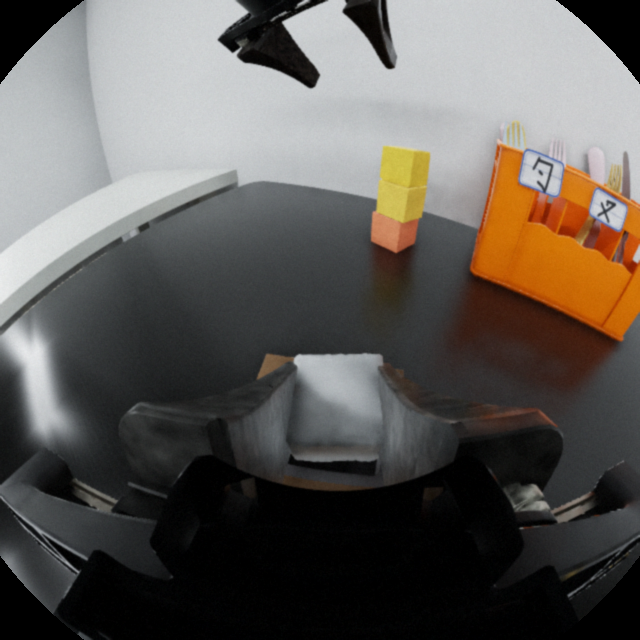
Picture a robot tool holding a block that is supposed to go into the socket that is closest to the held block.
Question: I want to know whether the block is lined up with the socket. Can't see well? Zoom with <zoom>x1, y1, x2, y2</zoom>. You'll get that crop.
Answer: <zoom>230, 330, 420, 520</zoom>
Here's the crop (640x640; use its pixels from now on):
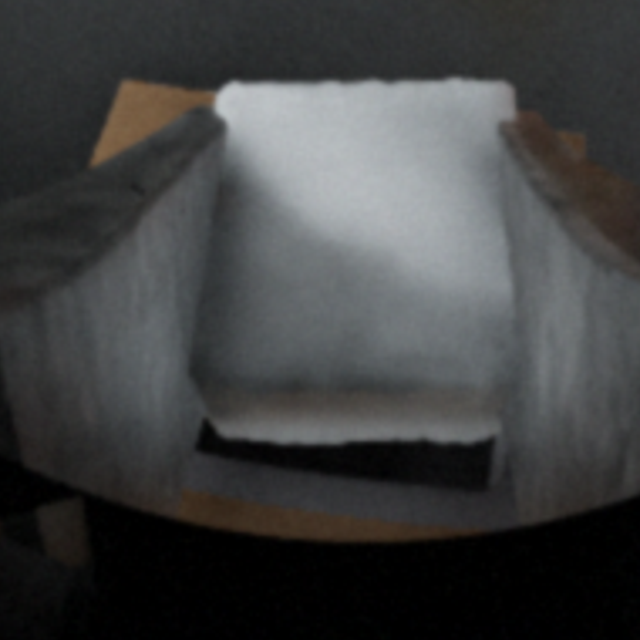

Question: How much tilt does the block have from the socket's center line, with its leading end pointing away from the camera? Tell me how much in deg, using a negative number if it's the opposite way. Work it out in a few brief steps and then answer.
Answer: If it were straight, the block would be seen about 25° from end-on
It's seen about 19° from end-on
Its rear end leans 25 - 19 = 6° towards the camera, so its leading end points away from the camera
So: 6

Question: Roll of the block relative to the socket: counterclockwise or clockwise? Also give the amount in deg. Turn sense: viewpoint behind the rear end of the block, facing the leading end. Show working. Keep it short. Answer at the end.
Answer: Across its leading end, its midline runs from x=216, y=307 to x=497, y=309
Matched to the socket, that would run from x=219, y=290 to x=496, y=327
So it's rolled about 8° counterclockwise
So: Counterclockwise, 8 deg

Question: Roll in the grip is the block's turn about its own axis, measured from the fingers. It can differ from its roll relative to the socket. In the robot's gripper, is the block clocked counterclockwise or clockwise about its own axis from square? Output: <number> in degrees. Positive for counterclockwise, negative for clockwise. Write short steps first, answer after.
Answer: Across its leading end, its midline runs from x=216, y=307 to x=497, y=309
Square in the fingers, that would run from x=217, y=306 to x=497, y=310
So it's rolled about 0°
So: 0
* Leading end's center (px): x=356, y=311
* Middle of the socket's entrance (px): x=358, y=324
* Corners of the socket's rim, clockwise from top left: x=237, y=172, x=524, y=207, x=504, y=496, x=163, y=445
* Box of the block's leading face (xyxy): [205, 184, 503, 445]
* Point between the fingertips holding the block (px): x=360, y=175
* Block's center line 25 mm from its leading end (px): x=357, y=228
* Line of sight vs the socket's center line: 24 deg
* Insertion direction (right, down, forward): [0.03, 0.72, 0.69]
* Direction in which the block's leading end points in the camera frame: [0.05, 0.65, 0.76]
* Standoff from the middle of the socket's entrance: 2.0 mm
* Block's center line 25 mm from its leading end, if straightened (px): x=361, y=206
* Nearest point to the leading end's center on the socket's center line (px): x=358, y=318
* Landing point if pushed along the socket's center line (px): x=356, y=317
